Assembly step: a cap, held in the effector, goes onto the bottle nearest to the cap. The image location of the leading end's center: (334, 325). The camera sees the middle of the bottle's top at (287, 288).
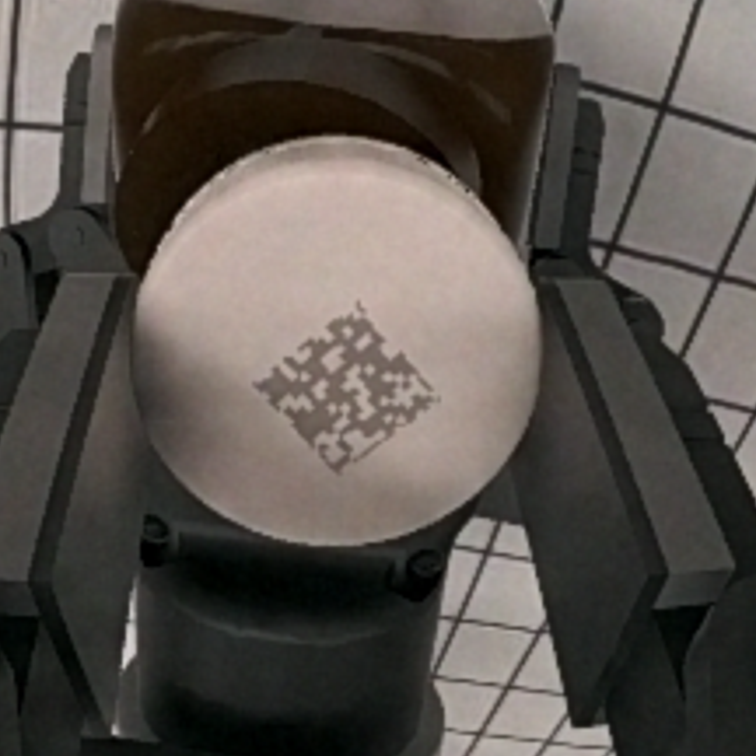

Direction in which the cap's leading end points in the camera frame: [-0.07, -0.35, 0.93]
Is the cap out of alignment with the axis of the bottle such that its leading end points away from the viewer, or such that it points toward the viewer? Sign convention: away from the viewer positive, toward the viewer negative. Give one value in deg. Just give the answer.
16
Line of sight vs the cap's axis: 19 degrees
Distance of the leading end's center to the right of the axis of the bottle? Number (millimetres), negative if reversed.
6
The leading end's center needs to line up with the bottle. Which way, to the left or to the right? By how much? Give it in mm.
Left, 6 mm
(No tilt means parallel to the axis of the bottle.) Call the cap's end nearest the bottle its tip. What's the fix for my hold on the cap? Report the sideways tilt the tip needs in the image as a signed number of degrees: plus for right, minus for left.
4°
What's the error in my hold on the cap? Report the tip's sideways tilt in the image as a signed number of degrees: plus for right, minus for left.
-4°
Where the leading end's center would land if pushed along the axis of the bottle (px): (340, 289)
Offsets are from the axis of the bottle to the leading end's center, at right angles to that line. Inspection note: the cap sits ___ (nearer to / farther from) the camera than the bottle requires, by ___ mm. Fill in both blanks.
Nearer to, 1 mm
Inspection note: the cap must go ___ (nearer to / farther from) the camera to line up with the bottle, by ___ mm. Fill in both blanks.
Farther from, 1 mm
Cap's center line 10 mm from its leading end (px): (336, 360)
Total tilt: 16 degrees
